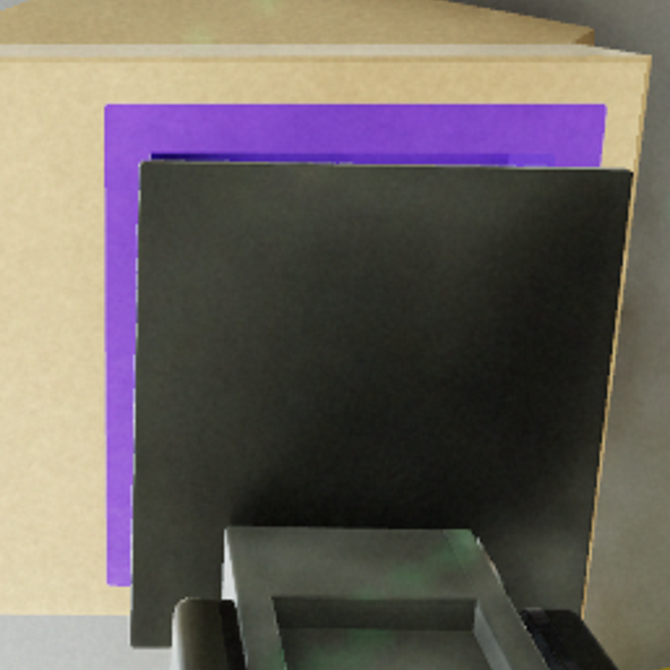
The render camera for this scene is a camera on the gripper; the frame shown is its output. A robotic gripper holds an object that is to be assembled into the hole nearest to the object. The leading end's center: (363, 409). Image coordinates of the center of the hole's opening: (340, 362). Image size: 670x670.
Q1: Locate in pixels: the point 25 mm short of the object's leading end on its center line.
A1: (396, 476)
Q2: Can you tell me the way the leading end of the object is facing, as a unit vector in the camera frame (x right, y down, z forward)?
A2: [0.01, -0.39, 0.92]
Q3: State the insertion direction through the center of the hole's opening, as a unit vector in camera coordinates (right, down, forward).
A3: [0.03, -0.36, 0.93]
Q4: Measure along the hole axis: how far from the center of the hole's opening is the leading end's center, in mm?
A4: 46.5 mm
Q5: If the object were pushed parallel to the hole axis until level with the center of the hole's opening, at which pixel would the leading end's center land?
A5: (326, 328)
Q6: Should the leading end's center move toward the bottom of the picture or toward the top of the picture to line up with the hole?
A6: down
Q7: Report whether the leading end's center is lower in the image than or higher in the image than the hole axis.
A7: higher
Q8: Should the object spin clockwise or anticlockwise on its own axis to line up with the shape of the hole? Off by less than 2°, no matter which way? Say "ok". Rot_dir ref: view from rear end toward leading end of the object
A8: ok
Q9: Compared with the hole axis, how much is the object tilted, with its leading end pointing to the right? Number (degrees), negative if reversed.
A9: -1.4
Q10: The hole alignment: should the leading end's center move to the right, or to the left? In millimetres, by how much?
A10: 2.4 mm right
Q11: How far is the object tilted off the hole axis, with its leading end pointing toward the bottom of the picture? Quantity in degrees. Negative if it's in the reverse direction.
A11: -1.7
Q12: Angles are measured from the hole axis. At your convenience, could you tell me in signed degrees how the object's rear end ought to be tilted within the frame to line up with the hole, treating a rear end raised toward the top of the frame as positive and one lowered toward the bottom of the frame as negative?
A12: +1.7°
